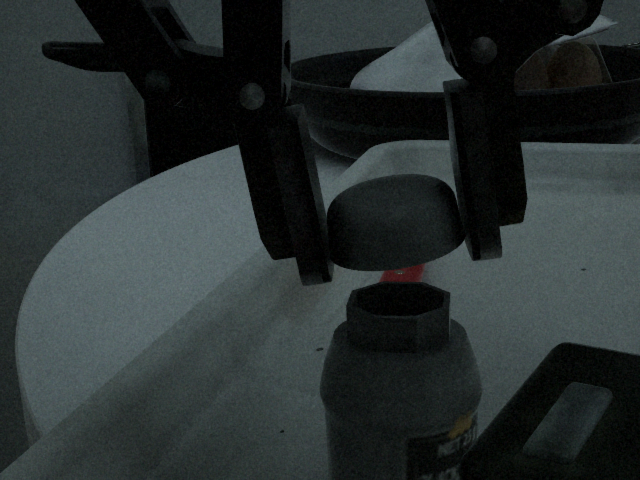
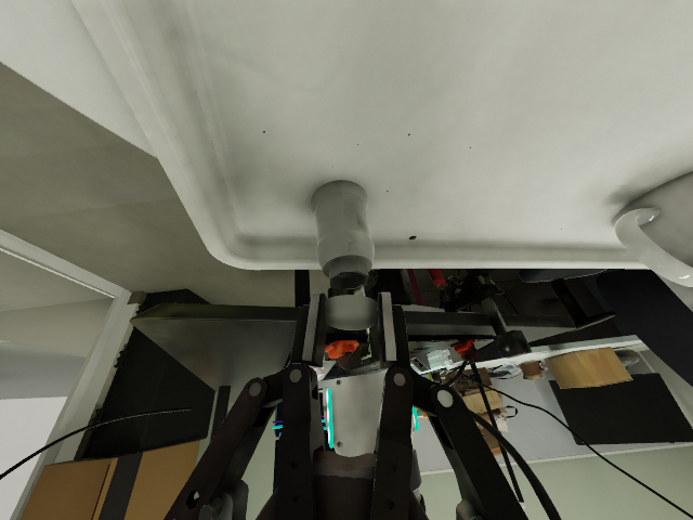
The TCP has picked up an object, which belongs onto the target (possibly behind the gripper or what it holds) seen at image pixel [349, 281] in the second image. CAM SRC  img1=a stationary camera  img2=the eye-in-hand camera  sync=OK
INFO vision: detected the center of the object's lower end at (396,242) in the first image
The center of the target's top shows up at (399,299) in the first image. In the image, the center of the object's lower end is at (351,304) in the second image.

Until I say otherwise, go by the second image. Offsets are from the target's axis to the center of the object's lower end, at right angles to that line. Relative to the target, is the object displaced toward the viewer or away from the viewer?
Away from the viewer

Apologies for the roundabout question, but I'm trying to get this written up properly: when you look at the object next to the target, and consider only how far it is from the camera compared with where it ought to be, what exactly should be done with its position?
Move it closer to the camera

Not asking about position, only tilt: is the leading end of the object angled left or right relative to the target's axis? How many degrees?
8° right

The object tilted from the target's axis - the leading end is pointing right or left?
Right

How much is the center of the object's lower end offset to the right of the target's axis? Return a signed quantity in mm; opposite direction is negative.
-0.4

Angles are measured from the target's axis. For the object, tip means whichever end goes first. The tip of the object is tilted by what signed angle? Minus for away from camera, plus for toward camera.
+3°

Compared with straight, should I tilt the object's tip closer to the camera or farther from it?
Farther from the camera.
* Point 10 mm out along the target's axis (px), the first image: (398,258)
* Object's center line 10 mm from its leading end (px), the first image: (389,201)
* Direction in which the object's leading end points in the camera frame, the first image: [0.18, 0.92, 0.34]
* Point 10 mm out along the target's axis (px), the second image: (350,296)
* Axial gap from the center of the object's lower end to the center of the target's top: 14.3 mm
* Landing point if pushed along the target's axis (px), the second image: (348,282)
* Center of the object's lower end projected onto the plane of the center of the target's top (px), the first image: (397,301)
